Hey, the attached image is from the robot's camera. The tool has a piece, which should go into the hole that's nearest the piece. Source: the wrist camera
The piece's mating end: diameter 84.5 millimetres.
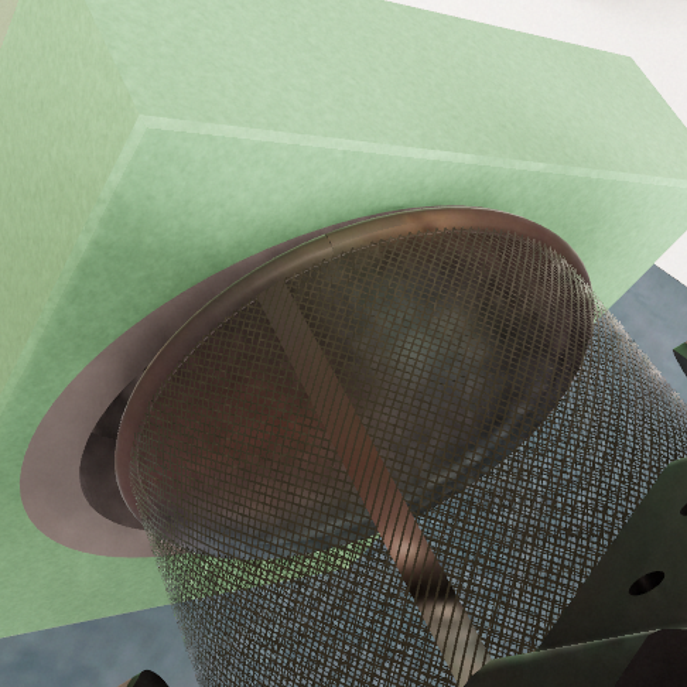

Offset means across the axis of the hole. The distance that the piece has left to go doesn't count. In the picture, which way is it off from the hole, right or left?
right

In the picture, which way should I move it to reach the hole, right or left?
left

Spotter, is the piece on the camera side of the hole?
Yes

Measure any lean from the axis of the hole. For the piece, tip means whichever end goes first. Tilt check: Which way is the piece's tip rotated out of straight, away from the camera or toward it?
The tip is rotated 9° away from the camera.

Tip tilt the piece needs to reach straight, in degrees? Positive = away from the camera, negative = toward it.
-9°

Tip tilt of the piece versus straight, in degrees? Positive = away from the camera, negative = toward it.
+9°
